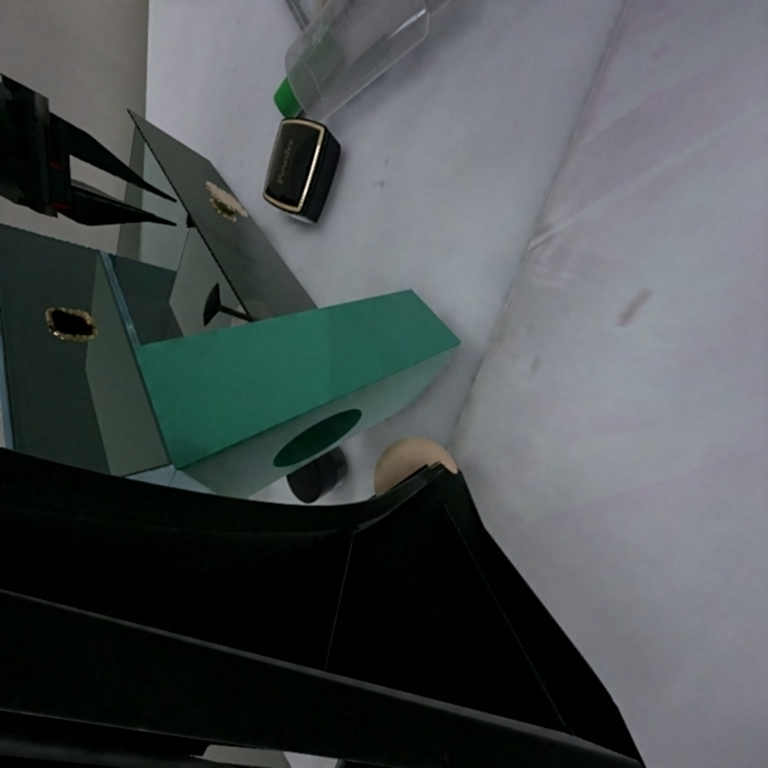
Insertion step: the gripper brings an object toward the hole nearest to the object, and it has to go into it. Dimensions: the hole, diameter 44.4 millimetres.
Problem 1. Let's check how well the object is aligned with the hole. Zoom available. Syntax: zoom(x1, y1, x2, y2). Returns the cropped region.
zoom(250, 300, 510, 560)
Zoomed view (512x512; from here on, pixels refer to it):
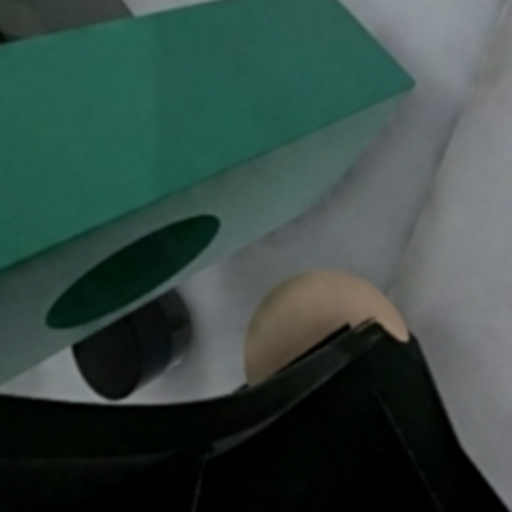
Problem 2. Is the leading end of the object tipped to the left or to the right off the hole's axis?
Right
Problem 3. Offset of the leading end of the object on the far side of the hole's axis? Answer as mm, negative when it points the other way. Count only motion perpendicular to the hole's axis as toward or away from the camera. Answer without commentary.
9.7
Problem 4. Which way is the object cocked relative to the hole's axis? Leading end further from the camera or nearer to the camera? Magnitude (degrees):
Nearer, 1°
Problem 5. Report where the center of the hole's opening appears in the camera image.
(141, 272)
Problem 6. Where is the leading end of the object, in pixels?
(280, 283)
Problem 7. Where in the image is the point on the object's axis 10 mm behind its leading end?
(302, 317)
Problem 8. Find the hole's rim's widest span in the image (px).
203 px
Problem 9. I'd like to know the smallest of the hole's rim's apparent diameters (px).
52 px
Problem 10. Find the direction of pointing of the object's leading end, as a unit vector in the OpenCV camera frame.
[-0.54, -0.78, 0.30]
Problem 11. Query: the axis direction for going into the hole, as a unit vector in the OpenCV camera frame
[-0.57, -0.76, 0.31]
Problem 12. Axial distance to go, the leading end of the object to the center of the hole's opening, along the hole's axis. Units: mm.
19.8 mm
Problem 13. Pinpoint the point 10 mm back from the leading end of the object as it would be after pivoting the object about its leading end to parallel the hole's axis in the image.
(304, 317)
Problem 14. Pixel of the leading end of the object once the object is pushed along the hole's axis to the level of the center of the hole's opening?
(237, 221)
